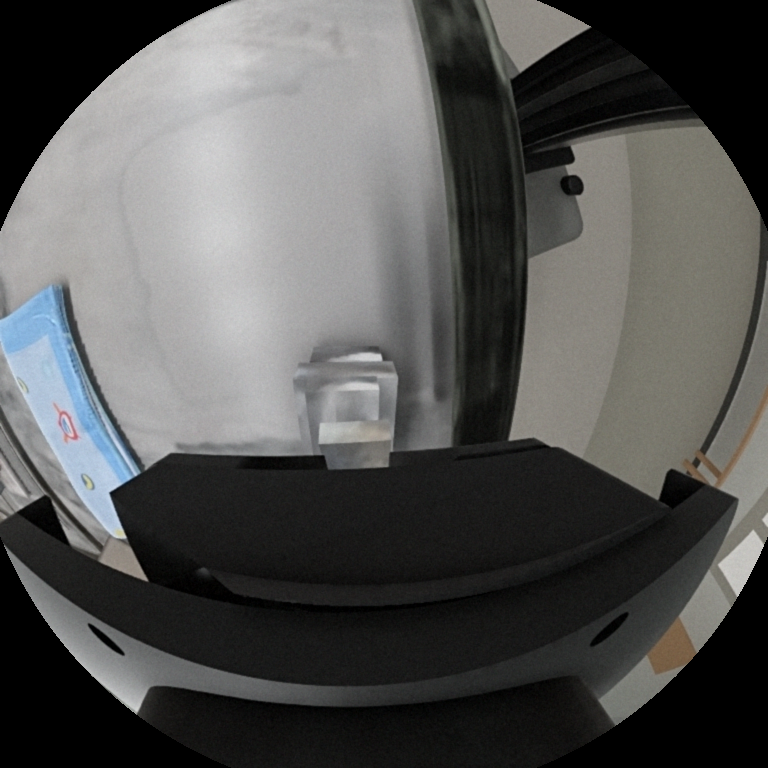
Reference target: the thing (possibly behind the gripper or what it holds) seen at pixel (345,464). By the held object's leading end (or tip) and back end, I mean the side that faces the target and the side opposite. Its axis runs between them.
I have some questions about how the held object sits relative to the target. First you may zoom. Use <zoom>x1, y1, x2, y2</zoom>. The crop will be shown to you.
<zoom>190, 250, 510, 570</zoom>
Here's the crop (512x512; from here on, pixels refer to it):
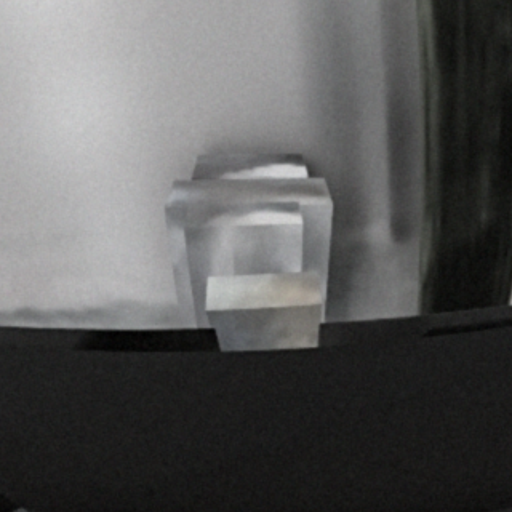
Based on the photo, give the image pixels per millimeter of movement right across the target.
3.4
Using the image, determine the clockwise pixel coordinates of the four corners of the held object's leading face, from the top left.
(207, 276), (317, 270), (315, 361), (232, 365)
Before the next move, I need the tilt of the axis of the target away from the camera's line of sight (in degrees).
44.9°
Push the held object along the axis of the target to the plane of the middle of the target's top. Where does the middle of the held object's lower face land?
(267, 308)
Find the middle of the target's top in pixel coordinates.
(249, 343)
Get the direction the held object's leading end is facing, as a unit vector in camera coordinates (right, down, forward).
[-0.09, -0.69, 0.72]
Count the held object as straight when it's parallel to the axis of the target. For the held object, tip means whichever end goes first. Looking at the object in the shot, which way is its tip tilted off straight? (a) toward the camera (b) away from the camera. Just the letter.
a
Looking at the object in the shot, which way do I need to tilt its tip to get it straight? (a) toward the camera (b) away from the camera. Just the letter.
b
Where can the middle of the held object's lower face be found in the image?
(268, 325)
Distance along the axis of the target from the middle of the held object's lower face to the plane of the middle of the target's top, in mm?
7.1 mm
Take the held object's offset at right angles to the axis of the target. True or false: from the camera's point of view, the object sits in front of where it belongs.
True
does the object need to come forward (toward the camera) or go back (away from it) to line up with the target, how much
back, 13.4 mm
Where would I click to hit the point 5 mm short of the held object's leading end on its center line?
(269, 342)
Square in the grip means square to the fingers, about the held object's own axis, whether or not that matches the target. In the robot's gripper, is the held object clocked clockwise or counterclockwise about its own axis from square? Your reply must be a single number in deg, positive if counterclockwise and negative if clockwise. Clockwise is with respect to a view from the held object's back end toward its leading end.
1.2
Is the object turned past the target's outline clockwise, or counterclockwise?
counterclockwise
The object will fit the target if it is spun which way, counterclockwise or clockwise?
clockwise
